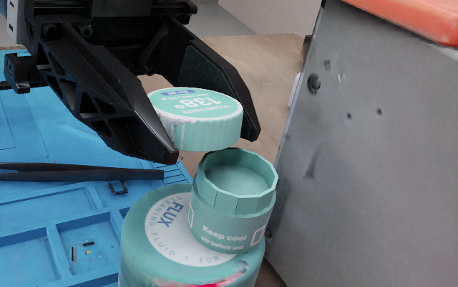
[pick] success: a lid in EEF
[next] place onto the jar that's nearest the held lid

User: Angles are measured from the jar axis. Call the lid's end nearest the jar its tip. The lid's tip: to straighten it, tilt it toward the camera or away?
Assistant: Away, by 11°.
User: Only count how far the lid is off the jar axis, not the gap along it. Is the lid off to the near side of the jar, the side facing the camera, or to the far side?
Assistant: far
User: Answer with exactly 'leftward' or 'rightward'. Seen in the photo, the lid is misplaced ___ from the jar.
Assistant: leftward
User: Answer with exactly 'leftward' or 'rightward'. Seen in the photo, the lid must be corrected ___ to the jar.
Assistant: rightward
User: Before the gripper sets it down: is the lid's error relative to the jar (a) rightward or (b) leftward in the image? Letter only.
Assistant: b
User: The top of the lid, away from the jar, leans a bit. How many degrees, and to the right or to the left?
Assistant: 4° to the left
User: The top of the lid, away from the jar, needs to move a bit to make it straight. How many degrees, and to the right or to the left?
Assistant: 4° to the right
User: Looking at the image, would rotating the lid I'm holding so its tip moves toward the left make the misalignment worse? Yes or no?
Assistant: No
